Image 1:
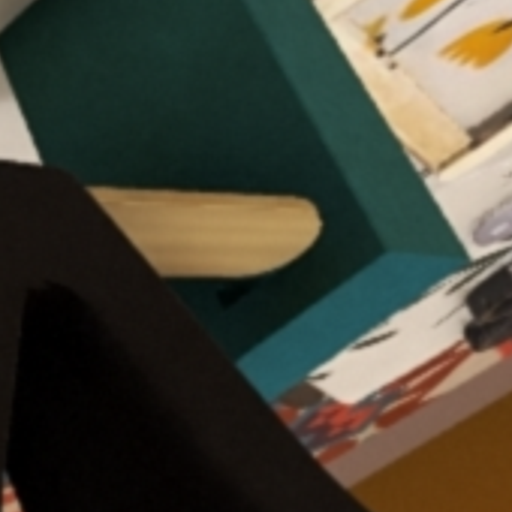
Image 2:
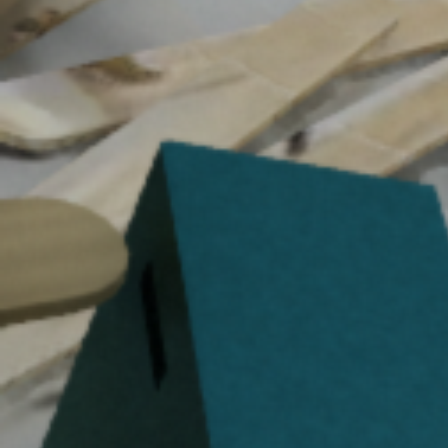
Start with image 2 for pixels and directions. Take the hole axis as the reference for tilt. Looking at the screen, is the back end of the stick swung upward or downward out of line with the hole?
downward
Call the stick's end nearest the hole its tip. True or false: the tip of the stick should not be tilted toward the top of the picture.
True
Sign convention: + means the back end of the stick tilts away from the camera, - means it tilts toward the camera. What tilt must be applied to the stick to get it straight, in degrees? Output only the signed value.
+9
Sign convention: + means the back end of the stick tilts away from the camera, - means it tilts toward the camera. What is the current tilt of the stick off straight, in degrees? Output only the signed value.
-9
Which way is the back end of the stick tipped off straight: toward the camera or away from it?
The back end is tipped toward the camera.
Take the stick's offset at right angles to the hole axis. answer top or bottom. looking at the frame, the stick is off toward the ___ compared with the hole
top
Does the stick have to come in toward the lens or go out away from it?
in
